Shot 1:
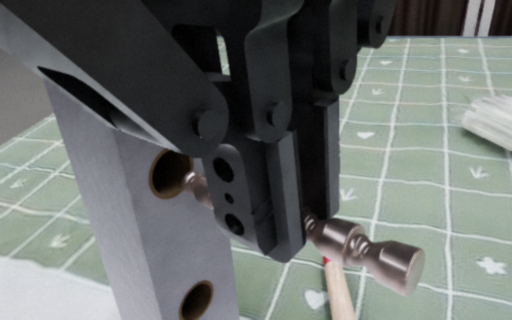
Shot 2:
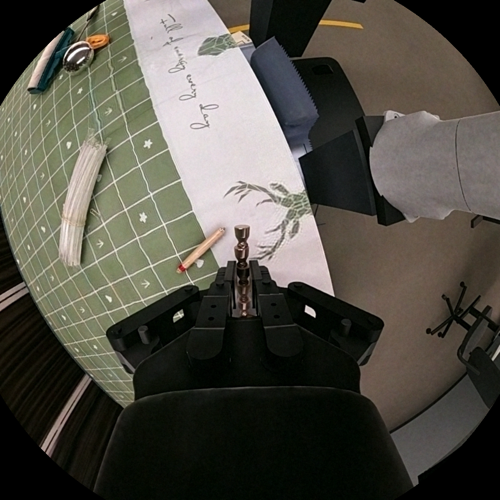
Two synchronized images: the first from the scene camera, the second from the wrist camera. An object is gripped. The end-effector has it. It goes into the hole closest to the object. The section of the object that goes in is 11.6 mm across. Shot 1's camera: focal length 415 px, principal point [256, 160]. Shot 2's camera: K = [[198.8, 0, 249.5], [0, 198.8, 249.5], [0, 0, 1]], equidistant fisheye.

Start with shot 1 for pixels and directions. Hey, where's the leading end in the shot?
[189, 181]

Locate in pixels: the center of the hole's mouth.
[172, 172]

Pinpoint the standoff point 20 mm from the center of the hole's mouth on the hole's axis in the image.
[212, 190]

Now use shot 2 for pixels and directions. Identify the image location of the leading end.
[244, 313]

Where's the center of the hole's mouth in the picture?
[247, 320]

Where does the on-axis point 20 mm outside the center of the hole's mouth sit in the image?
[246, 302]

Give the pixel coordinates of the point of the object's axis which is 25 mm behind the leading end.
[243, 290]

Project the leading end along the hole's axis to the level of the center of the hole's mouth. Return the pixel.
[244, 318]

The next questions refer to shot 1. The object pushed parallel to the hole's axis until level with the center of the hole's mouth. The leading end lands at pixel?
[179, 176]

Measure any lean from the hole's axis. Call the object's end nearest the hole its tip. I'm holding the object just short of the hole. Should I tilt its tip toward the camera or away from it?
Toward the camera.

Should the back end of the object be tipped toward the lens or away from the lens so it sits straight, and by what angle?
Away from the lens, 3°

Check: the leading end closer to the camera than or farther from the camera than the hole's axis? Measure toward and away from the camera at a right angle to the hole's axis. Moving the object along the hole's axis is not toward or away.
farther

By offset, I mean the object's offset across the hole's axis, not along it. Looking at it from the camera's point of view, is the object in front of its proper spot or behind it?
behind

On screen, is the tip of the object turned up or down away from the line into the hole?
down

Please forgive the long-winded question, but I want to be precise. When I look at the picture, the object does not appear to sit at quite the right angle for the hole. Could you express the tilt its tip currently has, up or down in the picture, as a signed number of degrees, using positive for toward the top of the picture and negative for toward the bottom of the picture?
-2°
